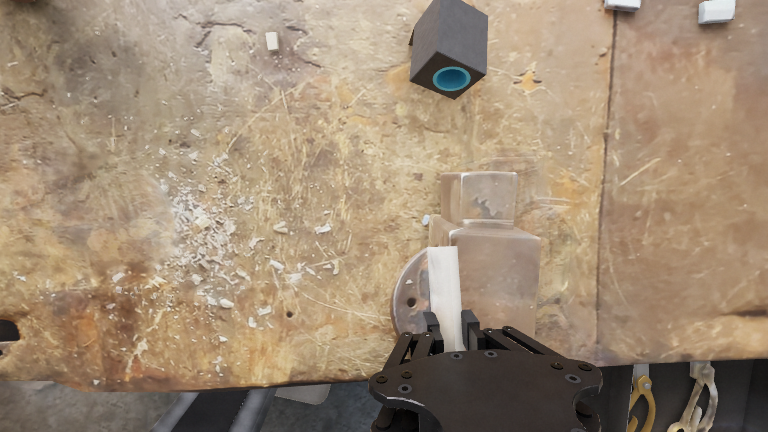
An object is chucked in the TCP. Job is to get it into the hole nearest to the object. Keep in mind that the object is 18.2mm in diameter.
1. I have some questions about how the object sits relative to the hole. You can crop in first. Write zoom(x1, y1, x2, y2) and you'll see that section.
zoom(220, 20, 620, 420)
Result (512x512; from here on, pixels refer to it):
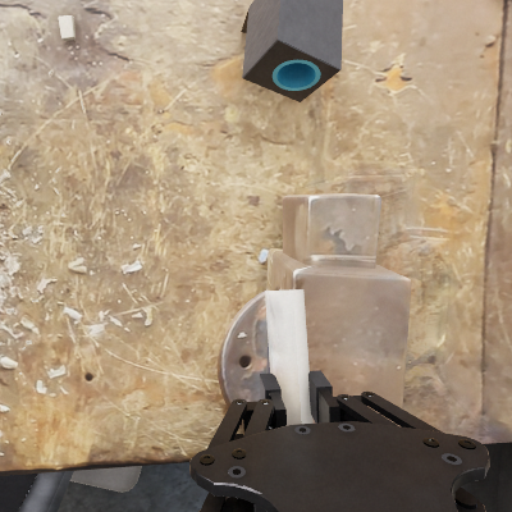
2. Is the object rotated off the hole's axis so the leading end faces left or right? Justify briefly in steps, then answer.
Leading end at (284, 289)
50 mm back along its center line: (291, 395)
If it were straight, that would be at (277, 399)
The difference has a component of 13.5 px right
At about 2.22 px/mm, that's 13.5 / 2.22 = 6.1 mm
Its back end leans asin(6.1 / 50) = 7° that way, so its leading end points left
=> Left
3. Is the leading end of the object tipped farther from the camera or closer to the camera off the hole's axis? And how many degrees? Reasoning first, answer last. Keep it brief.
If it were straight, the object would be seen about 81° from end-on
It's seen about 92° from end-on
Its back end leans 92 - 81 = 11° farther from the camera, so its leading end points closer to the camera
=> 11 degrees closer
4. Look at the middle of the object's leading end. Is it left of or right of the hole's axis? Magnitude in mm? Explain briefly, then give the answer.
Leading end at (284, 289), hole at (296, 76)
Gap along the axis ≈ 118.8 mm
Pushed straight in, it lands at (296, 75)
Its miss has a component of 0.4 px right
Scale that way ≈ 1.86 px/mm
Offset = 0.4 / 1.86 = 0.2 mm
=> 0.2 mm right
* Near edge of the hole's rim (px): (296, 62)
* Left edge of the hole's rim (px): (276, 76)
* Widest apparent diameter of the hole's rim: 39 px
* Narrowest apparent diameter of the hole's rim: 25 px
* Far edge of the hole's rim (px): (295, 88)
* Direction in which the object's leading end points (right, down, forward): [-0.05, -1.00, 0.06]
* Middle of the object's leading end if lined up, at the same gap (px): (283, 289)
